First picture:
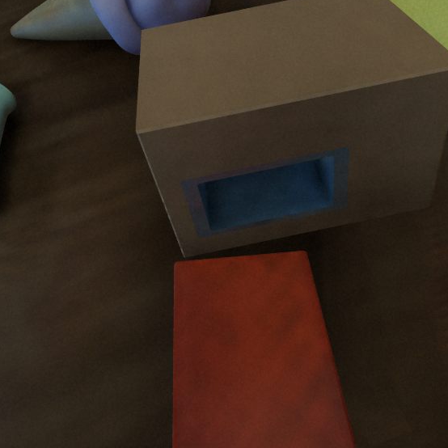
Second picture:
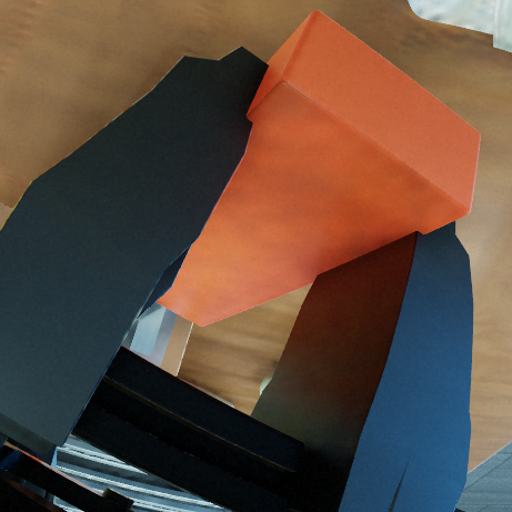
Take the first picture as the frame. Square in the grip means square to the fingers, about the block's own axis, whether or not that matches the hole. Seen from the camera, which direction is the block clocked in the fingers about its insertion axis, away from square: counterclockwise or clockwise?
counterclockwise

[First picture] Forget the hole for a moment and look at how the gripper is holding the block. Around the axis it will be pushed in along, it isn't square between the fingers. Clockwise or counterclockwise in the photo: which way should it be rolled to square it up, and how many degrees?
clockwise, 2.4 degrees

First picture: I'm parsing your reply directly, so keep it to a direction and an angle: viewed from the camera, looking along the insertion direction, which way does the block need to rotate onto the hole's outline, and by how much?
counterclockwise 7.3°

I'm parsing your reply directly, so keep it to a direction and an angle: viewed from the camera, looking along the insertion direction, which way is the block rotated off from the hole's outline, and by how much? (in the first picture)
clockwise 7.3°

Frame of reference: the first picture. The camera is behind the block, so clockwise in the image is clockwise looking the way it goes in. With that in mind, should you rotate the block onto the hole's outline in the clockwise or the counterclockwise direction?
Rotate it in the counterclockwise direction.

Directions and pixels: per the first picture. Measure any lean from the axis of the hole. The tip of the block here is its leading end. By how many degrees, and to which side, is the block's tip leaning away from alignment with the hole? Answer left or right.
3.0 degrees, right

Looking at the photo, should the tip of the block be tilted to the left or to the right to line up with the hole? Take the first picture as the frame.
To the left.

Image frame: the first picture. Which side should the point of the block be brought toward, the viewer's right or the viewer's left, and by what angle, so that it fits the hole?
The viewer's left, 3.0°

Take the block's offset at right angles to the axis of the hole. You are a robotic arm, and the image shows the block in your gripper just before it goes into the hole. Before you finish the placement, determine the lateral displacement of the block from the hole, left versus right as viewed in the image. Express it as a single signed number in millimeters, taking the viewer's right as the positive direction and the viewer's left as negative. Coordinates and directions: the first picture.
-9.9 mm

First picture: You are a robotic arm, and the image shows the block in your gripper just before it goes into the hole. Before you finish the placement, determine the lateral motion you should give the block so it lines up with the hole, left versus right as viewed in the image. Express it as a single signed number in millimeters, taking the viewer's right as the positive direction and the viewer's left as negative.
+9.9 mm

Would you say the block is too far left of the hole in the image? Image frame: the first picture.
Yes

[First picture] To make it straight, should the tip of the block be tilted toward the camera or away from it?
The tip should be tilted 2.6° away from the camera.

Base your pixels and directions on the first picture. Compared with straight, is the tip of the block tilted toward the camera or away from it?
The tip is tilted 2.6° toward the camera.

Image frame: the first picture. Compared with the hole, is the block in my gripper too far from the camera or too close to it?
It's too far from the camera.
